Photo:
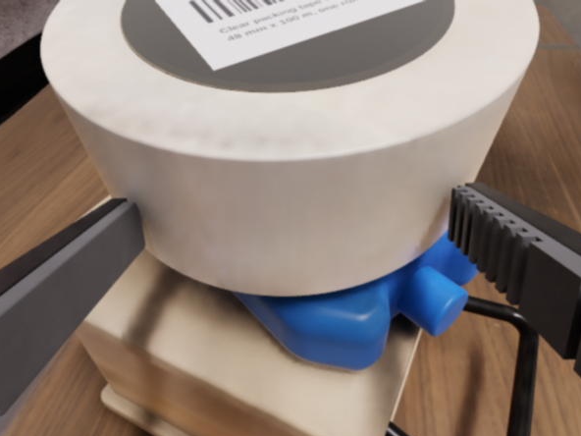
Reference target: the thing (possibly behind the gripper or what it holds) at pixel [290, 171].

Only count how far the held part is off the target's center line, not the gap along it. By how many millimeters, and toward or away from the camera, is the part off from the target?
6 mm toward the camera.

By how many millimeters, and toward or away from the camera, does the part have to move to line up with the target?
6 mm away from the camera.

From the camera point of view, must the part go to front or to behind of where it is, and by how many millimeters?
To behind, 6 mm

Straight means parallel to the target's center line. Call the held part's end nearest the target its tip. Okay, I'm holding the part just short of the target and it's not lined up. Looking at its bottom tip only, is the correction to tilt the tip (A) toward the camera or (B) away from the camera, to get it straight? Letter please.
A

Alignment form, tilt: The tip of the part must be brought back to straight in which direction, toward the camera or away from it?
The tip must be brought back 10.1° toward the camera.
